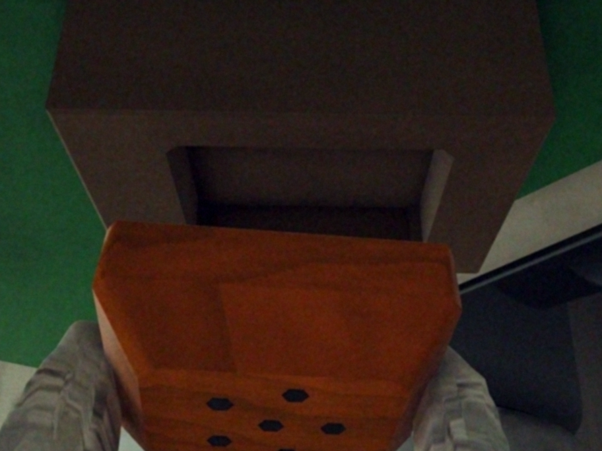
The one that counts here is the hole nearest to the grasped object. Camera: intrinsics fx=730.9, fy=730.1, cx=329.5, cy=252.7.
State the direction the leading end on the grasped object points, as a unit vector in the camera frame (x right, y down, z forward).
[-0.01, -0.74, 0.67]
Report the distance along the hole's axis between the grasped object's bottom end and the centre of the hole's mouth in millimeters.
23.9 mm
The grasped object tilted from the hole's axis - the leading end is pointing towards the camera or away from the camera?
away
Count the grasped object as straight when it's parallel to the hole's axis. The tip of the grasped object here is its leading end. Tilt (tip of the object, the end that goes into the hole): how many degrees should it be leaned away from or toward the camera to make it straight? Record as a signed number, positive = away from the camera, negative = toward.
-15°
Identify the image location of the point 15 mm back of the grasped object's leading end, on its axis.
x=272, y=398
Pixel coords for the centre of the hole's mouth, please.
x=309, y=208
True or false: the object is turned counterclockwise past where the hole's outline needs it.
False
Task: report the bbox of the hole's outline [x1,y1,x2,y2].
[163, 145, 456, 257]
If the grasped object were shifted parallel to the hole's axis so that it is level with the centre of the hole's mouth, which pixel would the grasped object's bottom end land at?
x=280, y=169
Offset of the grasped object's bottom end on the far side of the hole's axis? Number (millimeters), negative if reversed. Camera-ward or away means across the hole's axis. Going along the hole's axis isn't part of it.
-12.2
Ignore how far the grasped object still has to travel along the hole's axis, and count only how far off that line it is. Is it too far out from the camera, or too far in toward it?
Too far in toward the camera, 12.2 mm.
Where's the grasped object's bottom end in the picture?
x=276, y=307
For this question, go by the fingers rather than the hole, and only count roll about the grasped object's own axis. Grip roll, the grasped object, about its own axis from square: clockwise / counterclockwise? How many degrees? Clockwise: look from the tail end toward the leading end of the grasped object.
clockwise, 1°
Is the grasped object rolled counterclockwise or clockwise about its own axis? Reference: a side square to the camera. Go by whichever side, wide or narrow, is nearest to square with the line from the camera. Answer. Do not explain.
clockwise
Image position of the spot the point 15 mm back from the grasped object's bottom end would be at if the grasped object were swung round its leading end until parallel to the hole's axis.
x=273, y=410
